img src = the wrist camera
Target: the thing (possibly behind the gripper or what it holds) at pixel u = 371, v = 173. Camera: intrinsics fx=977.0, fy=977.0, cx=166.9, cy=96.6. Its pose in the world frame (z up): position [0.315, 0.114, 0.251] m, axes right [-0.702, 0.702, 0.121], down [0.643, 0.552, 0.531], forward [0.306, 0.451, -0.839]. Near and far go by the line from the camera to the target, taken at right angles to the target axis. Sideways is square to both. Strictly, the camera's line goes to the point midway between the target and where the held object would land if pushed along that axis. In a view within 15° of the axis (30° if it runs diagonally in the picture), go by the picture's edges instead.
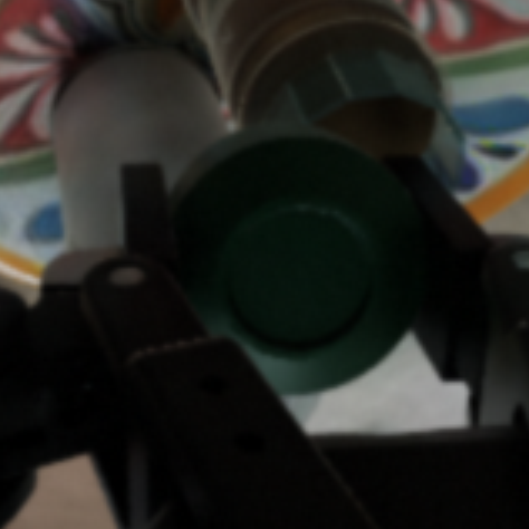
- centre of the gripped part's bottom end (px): (279, 239)
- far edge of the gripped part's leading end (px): (327, 341)
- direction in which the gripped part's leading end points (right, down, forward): [-0.06, -0.17, 0.98]
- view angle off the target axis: 41.1 degrees
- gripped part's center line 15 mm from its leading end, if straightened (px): (300, 303)
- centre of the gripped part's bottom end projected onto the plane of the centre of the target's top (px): (266, 200)
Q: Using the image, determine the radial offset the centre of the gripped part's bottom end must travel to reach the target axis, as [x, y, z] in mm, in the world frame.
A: [-16.1, 10.0, 0.0]
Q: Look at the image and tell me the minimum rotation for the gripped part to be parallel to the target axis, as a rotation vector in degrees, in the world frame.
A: [-18, 14, 0]
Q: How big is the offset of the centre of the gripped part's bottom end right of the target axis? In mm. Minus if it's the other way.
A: -18.7
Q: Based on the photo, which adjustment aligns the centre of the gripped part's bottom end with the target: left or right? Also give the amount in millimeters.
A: right, 18.7 mm
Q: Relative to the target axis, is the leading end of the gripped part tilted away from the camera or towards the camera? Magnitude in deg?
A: away, 22.3 degrees
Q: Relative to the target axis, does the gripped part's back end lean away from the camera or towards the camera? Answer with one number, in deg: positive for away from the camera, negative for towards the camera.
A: -22.3
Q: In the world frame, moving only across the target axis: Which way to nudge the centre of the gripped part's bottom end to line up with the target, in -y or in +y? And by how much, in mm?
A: +y, 10.0 mm
